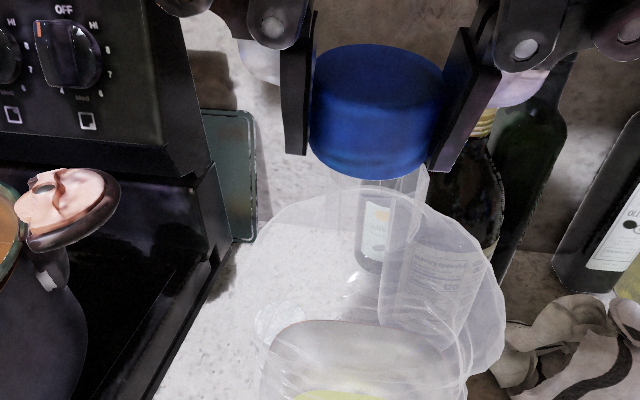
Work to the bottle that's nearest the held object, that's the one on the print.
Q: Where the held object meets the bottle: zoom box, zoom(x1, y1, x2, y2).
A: zoom(220, 20, 470, 270)
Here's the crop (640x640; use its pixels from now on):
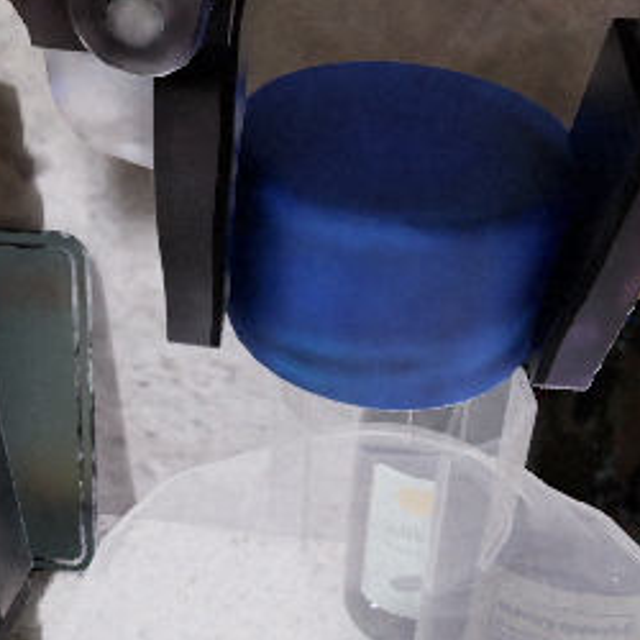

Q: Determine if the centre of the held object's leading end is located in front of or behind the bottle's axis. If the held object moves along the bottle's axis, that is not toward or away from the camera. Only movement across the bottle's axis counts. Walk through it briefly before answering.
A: Bottom at (376, 312), bottle at (400, 384)
Gap along the axis ≈ 7.3 mm
Pushed straight on, it lands at (372, 358)
Its miss has a component of 24.1 px away from the viewer
Scale that way ≈ 3.67 px/mm
Offset = 24.1 / 3.67 = 6.6 mm
Answer: Behind

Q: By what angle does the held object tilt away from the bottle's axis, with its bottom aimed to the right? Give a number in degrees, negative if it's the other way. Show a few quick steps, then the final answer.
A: Bottom at (376, 312)
20 mm back along its center line: (400, 179)
If it were straight, that would be at (388, 168)
The difference has a component of 13.5 px to the right
At about 8.14 px/mm, that's 13.5 / 8.14 = 1.7 mm
Its top leans asin(1.7 / 20) = 5° that way, so its bottom points to the left
Answer: -5

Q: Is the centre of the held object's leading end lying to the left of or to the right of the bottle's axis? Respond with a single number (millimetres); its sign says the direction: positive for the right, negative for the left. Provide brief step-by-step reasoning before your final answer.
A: Bottom at (376, 312), bottle at (400, 384)
Gap along the axis ≈ 7.3 mm
Pushed straight on, it lands at (372, 358)
Its miss has a component of 29.9 px to the left
Scale that way ≈ 7.21 px/mm
Offset = 29.9 / 7.21 = 4.1 mm
Answer: -4.1

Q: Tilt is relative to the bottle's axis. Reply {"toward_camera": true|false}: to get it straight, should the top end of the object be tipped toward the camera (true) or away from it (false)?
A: {"toward_camera": false}

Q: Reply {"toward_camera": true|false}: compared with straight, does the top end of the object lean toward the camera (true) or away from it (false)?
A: {"toward_camera": true}
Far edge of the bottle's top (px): (404, 322)
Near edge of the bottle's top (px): (394, 463)
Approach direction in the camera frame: [0.00, 0.80, 0.60]
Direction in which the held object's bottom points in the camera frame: [-0.05, 0.69, 0.72]
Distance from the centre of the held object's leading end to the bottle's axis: 7.8 mm
